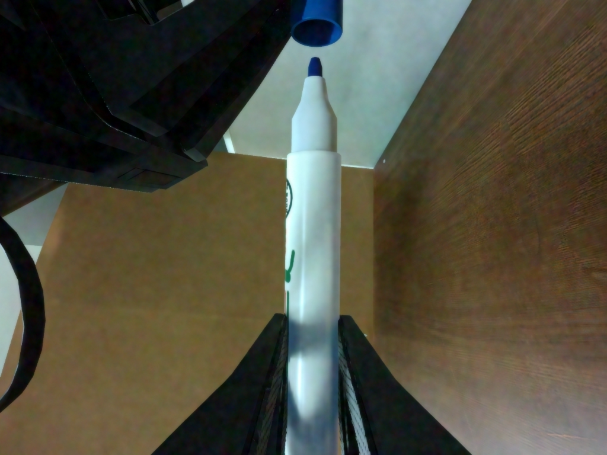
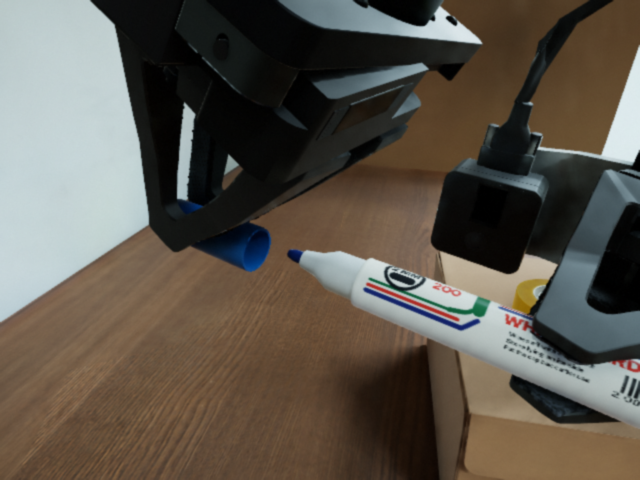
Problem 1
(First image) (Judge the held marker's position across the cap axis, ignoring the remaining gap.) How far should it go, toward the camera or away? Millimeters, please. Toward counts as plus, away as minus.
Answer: -4.7 mm
